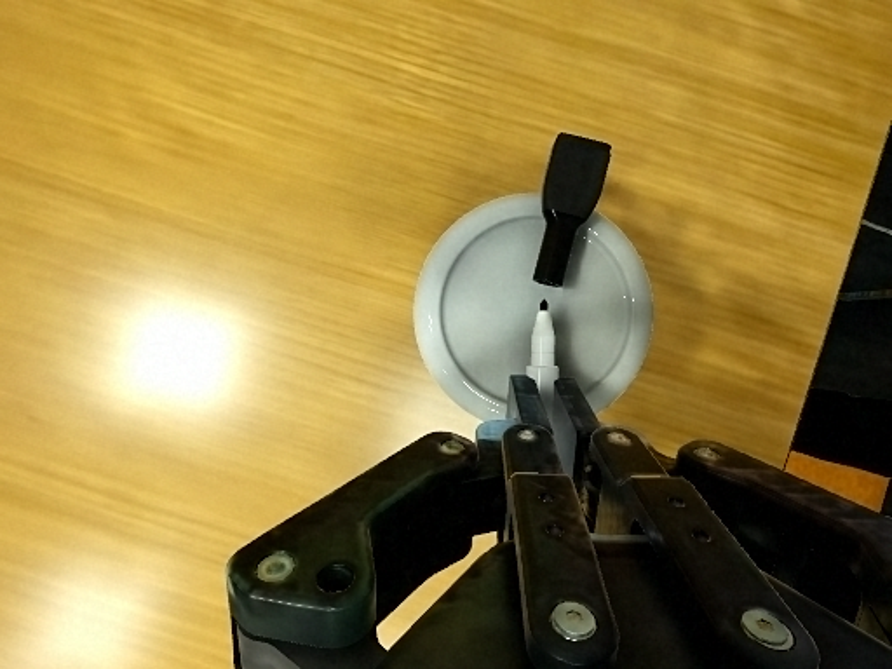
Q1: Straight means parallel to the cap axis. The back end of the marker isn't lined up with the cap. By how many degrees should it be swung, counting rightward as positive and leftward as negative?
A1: -12.8°
